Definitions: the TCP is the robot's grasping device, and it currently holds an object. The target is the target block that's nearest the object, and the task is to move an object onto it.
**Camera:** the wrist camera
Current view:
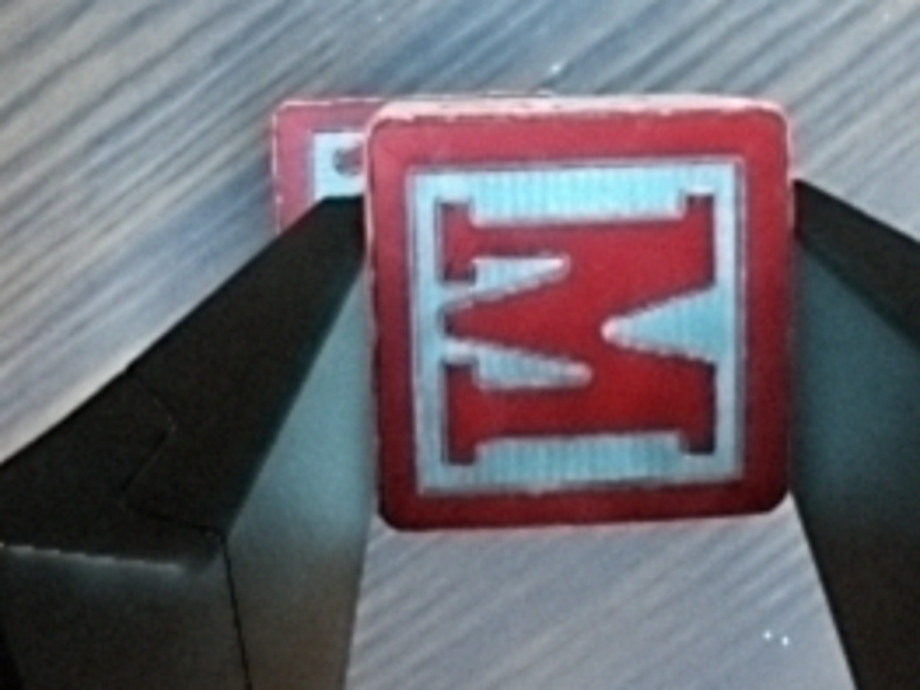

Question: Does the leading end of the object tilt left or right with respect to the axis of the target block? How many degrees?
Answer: 2 degrees left

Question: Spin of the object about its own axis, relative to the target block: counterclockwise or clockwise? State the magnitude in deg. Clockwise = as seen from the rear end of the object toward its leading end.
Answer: 1 degree clockwise

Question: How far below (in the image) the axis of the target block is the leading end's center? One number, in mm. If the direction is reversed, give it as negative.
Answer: 2

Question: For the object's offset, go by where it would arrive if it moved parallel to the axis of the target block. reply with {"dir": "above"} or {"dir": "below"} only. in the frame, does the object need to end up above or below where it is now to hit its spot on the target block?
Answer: {"dir": "above"}

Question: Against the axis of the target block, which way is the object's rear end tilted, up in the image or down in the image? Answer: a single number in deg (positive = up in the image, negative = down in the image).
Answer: -6

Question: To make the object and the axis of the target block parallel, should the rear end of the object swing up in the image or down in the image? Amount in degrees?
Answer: 6 degrees up

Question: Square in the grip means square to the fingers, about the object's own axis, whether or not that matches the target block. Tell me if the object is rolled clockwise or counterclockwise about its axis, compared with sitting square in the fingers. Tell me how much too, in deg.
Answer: 0 degrees
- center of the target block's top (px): (421, 241)
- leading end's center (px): (549, 263)
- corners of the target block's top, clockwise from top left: (269, 101), (562, 87), (575, 382), (281, 393)
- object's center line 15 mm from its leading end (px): (565, 290)

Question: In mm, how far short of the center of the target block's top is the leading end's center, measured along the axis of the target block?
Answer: Can't tell exactly from nearly end-on: probably 7 to 22 mm. A side view would settle it.
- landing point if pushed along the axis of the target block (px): (542, 258)
